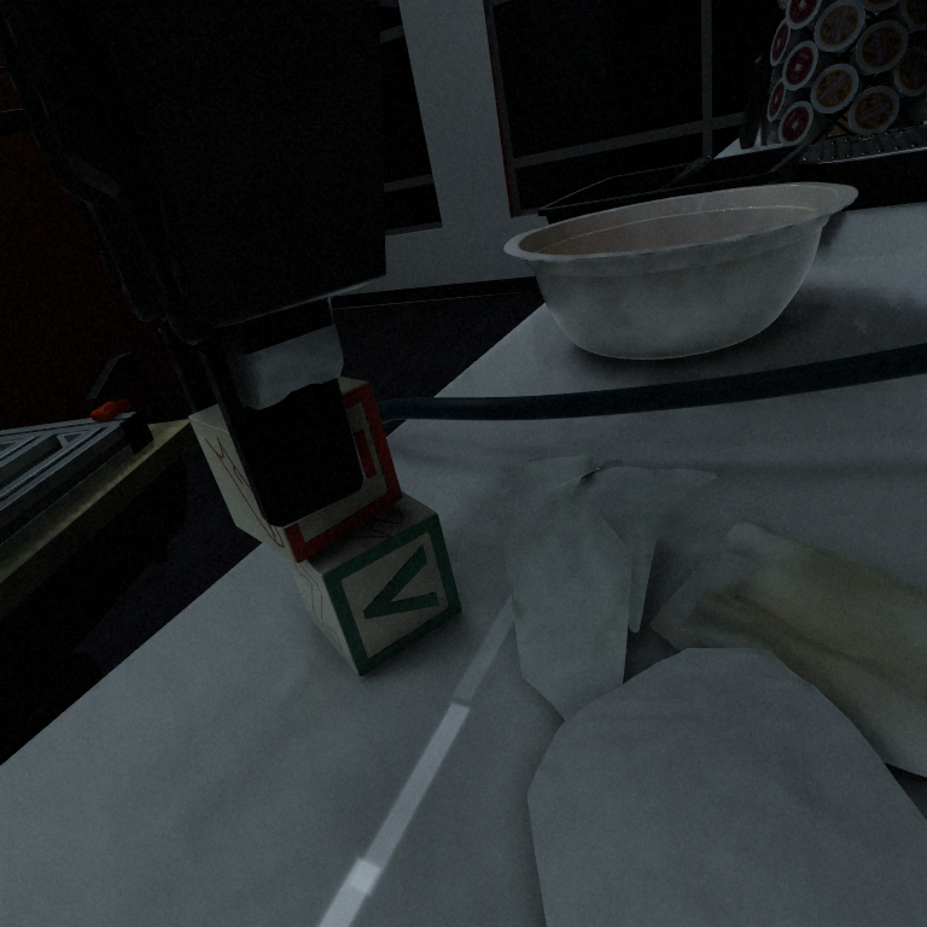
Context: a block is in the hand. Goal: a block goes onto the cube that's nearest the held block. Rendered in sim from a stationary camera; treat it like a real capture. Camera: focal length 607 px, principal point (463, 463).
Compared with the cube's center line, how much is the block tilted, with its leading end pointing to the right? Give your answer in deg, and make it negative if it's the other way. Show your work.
Leading end at (318, 512)
10 mm back along its center line: (305, 476)
If it were straight, that would be at (305, 476)
The difference has a component of 0.2 px to the left
At about 4.43 px/mm, that's 0.2 / 4.43 = 0.0 mm
Its back end leans asin(0.0 / 10) = 0° that way
Final answer: 0

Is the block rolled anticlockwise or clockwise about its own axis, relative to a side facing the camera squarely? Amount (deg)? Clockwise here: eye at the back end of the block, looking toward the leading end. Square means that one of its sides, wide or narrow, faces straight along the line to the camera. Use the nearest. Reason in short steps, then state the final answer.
Across its leading end, its midline runs from (263, 544) to (366, 483)
Square to the camera, that would run from (256, 534) to (376, 491)
So it's rolled about 23° anticlockwise
Final answer: Anticlockwise, 23°

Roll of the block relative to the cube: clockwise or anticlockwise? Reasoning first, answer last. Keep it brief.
Across its leading end, its midline runs from (263, 544) to (366, 483)
Matched to the cube, that would run from (259, 541) to (371, 486)
So it's rolled about 9° anticlockwise
Final answer: Anticlockwise

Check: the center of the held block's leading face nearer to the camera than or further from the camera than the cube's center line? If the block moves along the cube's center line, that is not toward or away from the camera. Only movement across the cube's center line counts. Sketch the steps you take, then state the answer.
Leading end at (318, 512), cube at (352, 518)
Gap along the axis ≈ 1.7 mm
Pushed straight on, it lands at (320, 518)
Its miss has a component of 10.8 px further from the camera
Scale that way ≈ 1.98 px/mm
Offset = 10.8 / 1.98 = 5.5 mm
Final answer: Further

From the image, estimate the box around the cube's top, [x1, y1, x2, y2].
[271, 474, 439, 576]

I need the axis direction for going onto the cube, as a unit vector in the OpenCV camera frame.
[0.19, 0.87, 0.45]

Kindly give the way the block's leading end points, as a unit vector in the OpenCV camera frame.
[0.20, 0.87, 0.44]

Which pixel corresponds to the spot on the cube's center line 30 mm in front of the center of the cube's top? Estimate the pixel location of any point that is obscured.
(313, 401)
